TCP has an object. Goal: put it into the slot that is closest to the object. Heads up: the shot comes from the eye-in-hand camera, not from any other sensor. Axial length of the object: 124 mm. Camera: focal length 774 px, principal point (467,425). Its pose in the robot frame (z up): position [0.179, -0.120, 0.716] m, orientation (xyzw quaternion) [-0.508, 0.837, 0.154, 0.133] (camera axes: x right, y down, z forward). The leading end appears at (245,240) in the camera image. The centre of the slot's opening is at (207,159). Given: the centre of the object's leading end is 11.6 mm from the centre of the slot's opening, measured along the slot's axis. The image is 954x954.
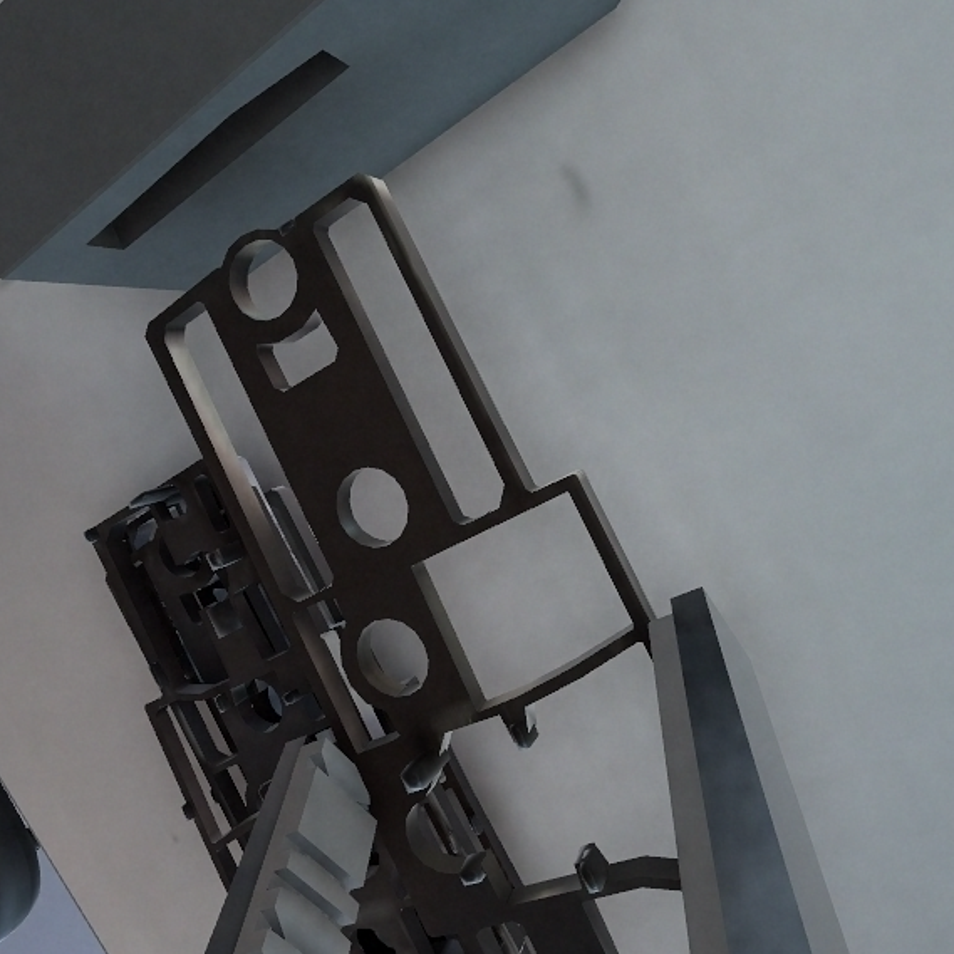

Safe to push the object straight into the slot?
Yes. It's lined up and straight, so guide it straight in.
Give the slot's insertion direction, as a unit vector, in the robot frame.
[1.00, 0.00, 0.00]
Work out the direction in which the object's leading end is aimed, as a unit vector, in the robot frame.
[1.00, 0.00, 0.00]
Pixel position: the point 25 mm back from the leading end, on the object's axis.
(331,418)
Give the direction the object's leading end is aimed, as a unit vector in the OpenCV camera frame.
[-0.44, -0.89, 0.07]
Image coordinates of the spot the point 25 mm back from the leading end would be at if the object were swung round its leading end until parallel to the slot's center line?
(332,418)
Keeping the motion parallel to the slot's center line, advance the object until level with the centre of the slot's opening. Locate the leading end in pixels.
(205,160)
